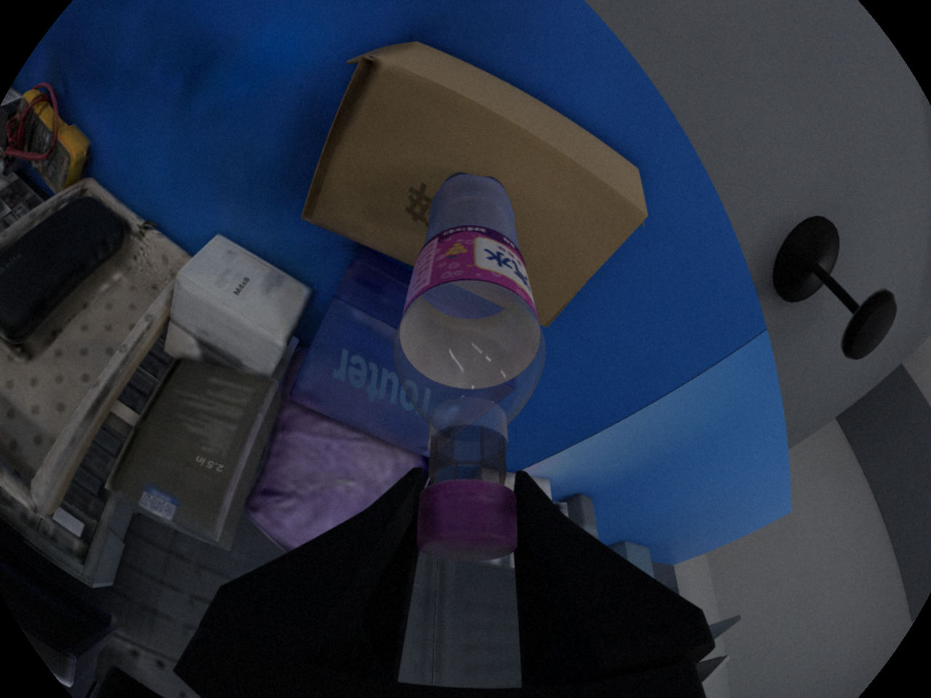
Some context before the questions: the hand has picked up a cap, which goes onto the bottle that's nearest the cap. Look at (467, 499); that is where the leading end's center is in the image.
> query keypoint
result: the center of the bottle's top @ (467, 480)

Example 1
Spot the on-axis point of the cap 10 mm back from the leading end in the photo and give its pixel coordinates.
(467, 529)
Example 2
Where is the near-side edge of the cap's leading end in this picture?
(468, 478)
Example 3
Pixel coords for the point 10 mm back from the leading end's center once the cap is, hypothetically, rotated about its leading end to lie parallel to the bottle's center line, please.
(467, 529)
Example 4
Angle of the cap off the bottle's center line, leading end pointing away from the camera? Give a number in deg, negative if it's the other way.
0
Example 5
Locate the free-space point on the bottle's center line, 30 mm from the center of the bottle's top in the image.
(465, 575)
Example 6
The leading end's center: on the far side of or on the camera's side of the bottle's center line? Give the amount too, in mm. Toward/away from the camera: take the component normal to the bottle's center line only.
5.2 mm to the far side
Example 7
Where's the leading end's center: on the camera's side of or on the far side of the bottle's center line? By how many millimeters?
5.2 mm to the far side
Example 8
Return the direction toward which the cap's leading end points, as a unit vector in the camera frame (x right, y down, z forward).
[0.02, -0.68, 0.73]
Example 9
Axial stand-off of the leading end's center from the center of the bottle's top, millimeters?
4.4 mm
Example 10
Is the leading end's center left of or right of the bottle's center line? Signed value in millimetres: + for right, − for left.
0.2
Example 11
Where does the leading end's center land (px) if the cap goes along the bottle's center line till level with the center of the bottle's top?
(467, 487)
